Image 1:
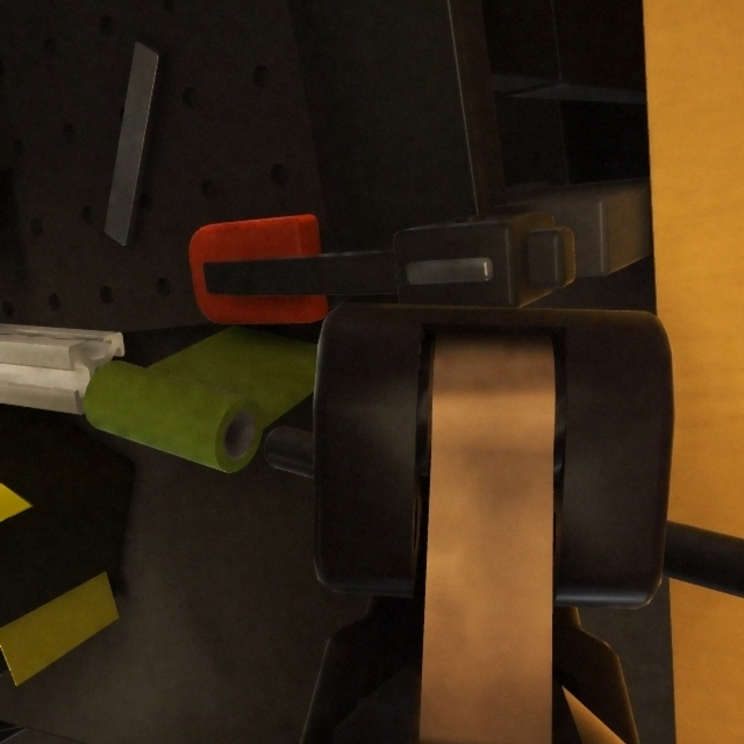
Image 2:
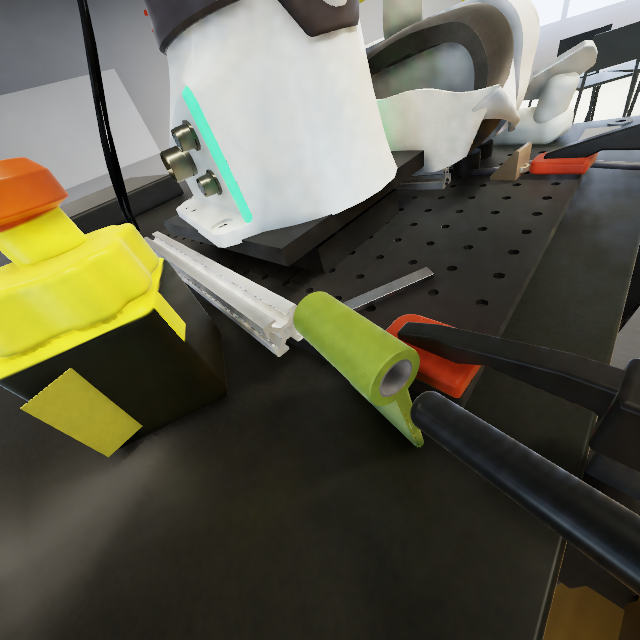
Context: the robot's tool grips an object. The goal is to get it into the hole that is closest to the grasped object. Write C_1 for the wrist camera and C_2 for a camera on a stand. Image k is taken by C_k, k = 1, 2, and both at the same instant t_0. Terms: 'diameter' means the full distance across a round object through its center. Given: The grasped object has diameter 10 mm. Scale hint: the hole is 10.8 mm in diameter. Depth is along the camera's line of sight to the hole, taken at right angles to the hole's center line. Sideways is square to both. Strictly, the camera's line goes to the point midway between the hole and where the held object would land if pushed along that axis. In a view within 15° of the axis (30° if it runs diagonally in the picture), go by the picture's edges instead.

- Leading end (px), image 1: (272, 444)
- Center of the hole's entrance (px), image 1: (239, 435)
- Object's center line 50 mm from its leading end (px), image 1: (459, 493)
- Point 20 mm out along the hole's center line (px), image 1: (308, 456)
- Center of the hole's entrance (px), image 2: (396, 378)
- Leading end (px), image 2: (418, 403)
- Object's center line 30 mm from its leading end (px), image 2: (558, 499)
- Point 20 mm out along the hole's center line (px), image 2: (461, 430)
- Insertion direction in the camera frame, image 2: [-0.54, -0.43, 0.73]
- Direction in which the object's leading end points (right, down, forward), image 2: [-0.58, -0.35, 0.74]
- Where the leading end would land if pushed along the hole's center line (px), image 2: (394, 384)
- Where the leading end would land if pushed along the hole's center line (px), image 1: (244, 436)
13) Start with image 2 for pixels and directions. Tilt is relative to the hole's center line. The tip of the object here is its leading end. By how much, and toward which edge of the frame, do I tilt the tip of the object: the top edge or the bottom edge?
5° toward the top edge
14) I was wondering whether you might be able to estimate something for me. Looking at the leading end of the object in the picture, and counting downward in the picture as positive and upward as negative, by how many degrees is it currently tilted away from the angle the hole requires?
+5°
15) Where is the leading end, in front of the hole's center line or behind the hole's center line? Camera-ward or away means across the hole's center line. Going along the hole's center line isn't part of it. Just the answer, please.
Behind
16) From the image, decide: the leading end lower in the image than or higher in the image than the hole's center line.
Lower
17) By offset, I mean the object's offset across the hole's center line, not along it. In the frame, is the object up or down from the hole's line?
It's down from the line in the frame.
